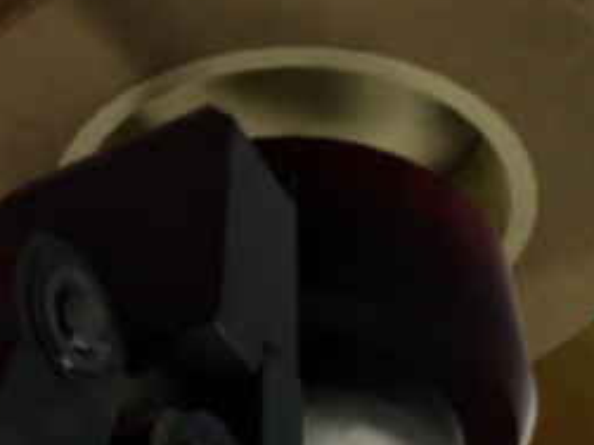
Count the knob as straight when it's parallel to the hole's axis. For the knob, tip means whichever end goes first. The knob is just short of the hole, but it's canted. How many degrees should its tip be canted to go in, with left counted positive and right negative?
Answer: +3.2°
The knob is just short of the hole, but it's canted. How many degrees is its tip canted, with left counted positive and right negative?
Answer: -3.2°
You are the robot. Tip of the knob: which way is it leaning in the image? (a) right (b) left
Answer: a
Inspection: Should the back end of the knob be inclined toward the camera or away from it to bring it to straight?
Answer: The back end should be inclined 5.7° away from the camera.
